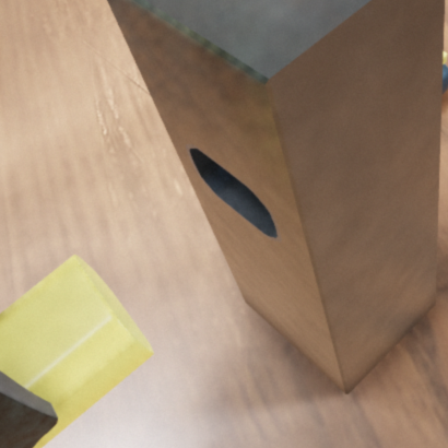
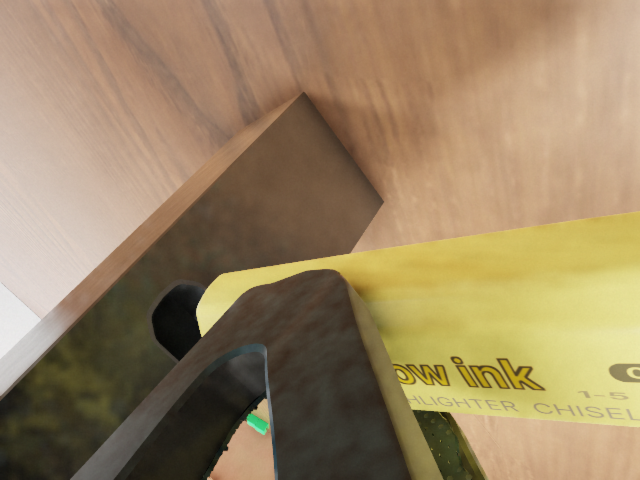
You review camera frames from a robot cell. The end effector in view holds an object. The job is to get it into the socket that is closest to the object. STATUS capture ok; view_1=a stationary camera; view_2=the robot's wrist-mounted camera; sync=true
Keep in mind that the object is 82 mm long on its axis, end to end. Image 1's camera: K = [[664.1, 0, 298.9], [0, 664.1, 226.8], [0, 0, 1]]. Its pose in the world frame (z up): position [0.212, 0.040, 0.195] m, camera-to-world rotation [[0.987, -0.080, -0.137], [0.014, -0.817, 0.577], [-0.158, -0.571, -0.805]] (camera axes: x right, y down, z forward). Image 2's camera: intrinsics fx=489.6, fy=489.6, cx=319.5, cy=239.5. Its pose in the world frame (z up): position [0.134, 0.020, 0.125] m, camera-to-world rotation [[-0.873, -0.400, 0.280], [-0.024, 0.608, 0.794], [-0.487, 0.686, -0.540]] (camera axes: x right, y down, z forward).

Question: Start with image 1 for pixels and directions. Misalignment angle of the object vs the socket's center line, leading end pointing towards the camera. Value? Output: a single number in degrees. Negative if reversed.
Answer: 8

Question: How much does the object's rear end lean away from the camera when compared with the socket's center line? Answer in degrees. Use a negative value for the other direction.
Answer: 8

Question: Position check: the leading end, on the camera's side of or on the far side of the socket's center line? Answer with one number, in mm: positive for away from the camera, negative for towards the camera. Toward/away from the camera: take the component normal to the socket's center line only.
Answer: -7.0
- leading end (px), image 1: (114, 302)
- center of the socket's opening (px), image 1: (232, 192)
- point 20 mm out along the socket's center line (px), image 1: (156, 255)
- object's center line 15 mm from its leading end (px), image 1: (46, 358)
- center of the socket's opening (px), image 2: (204, 335)
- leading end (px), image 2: (250, 336)
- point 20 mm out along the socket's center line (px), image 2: (249, 336)
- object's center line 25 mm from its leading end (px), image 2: (367, 332)
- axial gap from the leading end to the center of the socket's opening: 32.0 mm
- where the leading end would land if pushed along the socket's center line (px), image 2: (174, 335)
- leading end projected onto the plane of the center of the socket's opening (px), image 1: (245, 193)
